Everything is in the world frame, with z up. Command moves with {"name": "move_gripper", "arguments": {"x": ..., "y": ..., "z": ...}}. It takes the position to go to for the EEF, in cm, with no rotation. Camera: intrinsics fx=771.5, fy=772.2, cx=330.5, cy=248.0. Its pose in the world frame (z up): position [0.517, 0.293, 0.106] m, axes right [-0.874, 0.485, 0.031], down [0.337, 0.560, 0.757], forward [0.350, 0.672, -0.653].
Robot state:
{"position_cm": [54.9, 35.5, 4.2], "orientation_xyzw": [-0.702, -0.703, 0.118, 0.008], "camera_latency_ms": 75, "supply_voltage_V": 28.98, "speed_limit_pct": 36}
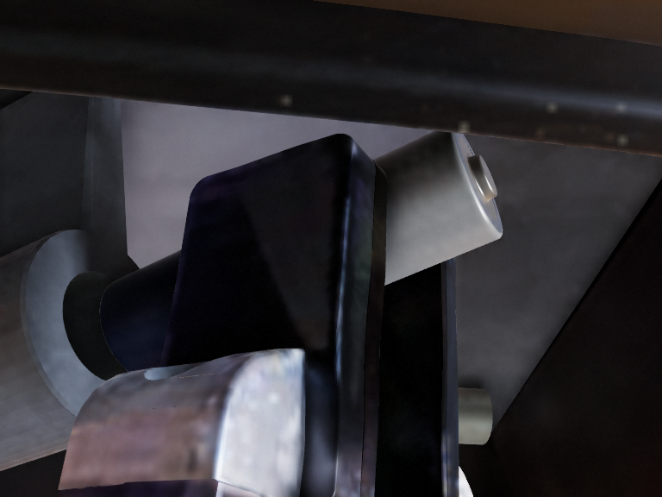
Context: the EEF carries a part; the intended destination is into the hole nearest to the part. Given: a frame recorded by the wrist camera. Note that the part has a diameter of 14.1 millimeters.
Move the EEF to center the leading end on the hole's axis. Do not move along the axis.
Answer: {"name": "move_gripper", "arguments": {"x": 54.9, "y": 35.2, "z": 4.3}}
